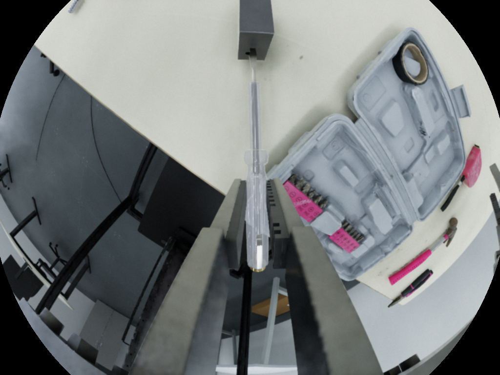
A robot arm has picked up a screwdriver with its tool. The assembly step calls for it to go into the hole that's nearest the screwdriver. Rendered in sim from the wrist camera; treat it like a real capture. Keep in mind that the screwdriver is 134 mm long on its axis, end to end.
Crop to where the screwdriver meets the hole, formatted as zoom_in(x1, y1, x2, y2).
zoom_in(200, 0, 300, 100)
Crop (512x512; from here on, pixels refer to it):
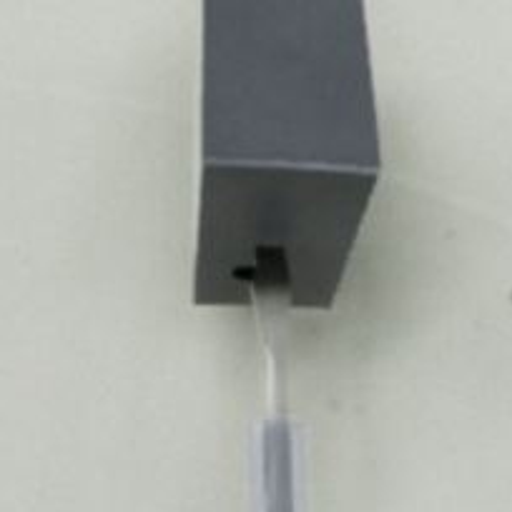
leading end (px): x=269, y=247
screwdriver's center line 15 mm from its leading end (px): x=274, y=359
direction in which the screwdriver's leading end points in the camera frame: [-0.03, -0.98, -0.21]

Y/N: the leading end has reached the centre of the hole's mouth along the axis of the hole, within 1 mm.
yes
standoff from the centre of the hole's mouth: 0.7 mm
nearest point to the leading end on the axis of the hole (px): x=254, y=278
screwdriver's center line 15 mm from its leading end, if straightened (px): x=272, y=357
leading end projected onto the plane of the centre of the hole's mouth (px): x=269, y=242

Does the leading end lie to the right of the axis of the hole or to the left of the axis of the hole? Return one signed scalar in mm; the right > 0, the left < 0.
+1.8

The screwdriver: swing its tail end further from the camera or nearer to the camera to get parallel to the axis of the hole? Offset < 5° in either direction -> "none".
none

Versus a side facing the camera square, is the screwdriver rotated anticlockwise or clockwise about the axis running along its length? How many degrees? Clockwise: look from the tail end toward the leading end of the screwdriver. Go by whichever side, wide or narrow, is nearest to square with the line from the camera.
Can't tell exactly from this view: somewhere between 34° clockwise and 3° clockwise. I'd look again from closer, or from another side.

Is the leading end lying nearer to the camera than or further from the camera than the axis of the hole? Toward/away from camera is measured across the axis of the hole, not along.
nearer

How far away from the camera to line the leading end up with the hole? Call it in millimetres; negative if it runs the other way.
+6.9
